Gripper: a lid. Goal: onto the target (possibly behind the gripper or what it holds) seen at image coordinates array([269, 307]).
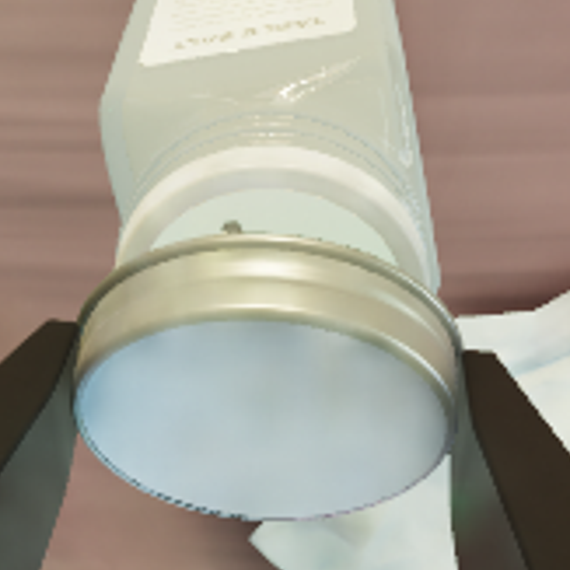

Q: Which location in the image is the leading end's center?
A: (268, 355)
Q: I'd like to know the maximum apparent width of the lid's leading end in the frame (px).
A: 388 px
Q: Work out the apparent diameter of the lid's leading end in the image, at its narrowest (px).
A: 229 px
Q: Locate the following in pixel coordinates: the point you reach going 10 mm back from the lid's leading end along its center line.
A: (263, 426)
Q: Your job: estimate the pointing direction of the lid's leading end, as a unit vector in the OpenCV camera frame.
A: [0.05, -0.58, 0.81]
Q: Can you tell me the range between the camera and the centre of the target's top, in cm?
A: 16.1 cm
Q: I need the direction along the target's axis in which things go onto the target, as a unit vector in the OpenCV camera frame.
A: [0.01, -0.32, 0.95]
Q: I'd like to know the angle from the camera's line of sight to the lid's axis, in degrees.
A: 53°
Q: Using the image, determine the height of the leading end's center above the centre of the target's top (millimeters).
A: 10 mm
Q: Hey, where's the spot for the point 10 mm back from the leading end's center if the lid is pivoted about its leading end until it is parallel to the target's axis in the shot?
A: (266, 409)
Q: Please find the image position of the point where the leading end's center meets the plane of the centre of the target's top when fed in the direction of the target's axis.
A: (270, 307)
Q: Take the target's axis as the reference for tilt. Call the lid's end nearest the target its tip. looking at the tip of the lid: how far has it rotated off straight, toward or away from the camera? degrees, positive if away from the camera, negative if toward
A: -17°
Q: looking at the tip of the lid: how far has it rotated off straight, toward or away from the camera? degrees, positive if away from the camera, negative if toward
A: -17°
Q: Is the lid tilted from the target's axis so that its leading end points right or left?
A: right
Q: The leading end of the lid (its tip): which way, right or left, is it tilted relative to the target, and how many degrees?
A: Right, 2°
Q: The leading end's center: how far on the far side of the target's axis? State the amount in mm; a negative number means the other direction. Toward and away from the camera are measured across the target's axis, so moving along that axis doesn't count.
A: 0
